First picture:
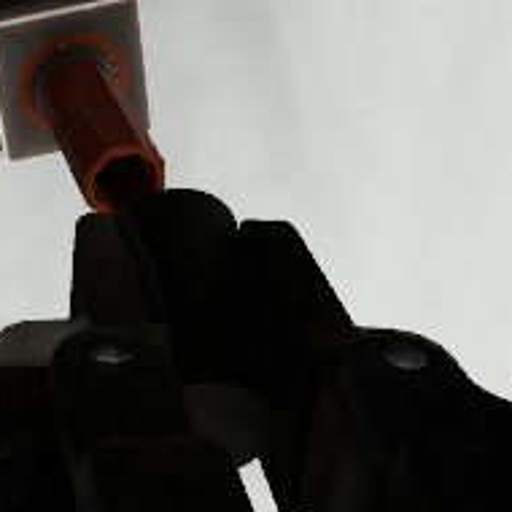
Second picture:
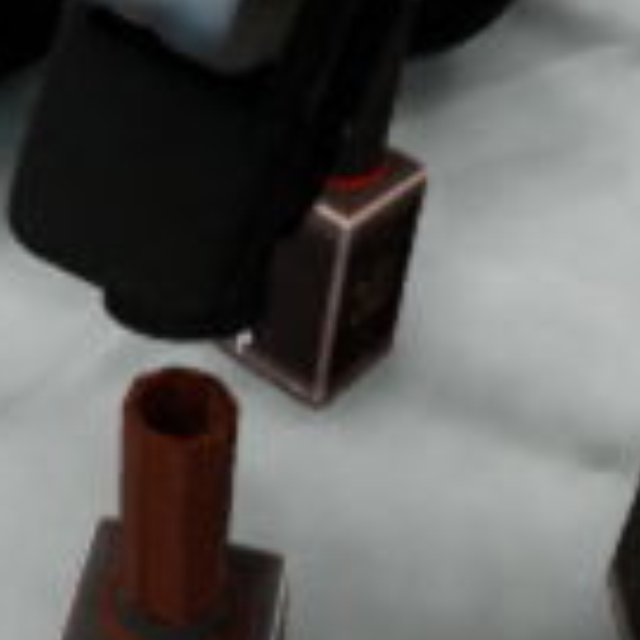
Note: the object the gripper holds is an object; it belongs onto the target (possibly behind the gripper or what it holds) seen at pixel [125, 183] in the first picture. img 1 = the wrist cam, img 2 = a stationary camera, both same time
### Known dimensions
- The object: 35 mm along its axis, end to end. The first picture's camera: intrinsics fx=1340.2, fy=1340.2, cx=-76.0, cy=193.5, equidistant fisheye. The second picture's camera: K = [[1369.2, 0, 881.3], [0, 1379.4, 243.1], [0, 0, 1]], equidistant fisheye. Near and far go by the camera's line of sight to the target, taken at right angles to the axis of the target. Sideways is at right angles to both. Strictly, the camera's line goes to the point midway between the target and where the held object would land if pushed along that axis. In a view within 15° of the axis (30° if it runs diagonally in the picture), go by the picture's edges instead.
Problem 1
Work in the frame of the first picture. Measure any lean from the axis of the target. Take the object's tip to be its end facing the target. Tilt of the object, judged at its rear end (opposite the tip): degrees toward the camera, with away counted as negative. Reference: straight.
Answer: -2°

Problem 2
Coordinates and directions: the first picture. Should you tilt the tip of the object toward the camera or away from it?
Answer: away

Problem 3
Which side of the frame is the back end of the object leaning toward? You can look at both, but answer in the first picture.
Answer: Left

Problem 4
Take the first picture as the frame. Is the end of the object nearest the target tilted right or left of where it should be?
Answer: right

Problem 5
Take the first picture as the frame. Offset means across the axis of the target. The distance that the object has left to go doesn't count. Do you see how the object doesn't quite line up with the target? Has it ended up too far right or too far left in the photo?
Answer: It's ended up too far right.

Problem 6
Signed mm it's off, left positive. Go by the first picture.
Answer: -2.6 mm

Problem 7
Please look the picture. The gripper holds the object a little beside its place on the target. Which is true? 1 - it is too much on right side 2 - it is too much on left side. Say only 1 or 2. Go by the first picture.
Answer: 1
